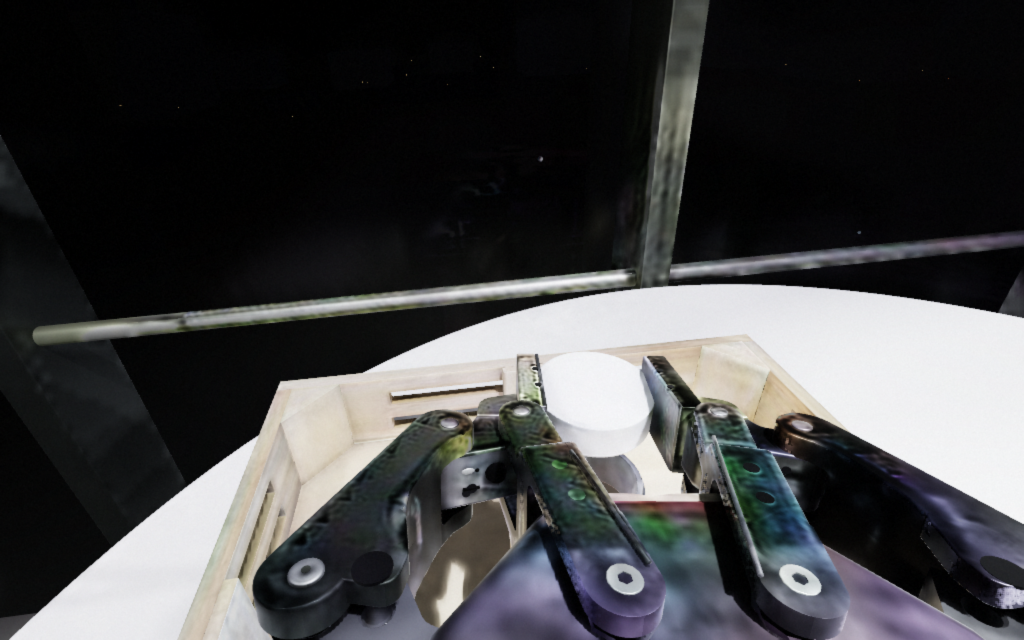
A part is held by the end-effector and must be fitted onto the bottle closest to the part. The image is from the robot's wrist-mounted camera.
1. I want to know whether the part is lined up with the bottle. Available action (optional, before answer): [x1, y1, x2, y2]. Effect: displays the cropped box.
[470, 330, 700, 560]
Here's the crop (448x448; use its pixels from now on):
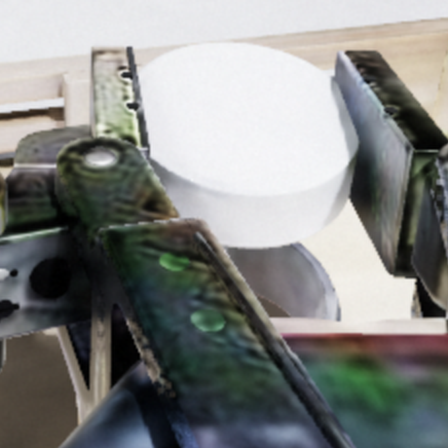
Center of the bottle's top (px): (234, 288)
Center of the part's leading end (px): (233, 161)
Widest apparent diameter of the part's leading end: 234 px
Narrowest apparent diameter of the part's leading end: 156 px
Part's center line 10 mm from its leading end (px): (239, 117)
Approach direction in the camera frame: [0.01, 0.85, 0.52]
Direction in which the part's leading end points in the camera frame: [-0.02, 0.85, 0.53]
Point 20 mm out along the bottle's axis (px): (243, 204)
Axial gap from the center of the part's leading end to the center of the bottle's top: 19 mm
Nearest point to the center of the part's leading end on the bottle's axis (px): (243, 208)
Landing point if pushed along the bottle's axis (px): (226, 239)

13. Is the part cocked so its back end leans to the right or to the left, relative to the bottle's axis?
Right

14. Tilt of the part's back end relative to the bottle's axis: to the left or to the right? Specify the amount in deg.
Right, 2°

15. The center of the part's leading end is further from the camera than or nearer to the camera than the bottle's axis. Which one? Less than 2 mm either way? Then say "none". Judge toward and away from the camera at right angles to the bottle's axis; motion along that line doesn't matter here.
Further

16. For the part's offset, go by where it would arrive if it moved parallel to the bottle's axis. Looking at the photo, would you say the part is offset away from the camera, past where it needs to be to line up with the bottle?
Yes
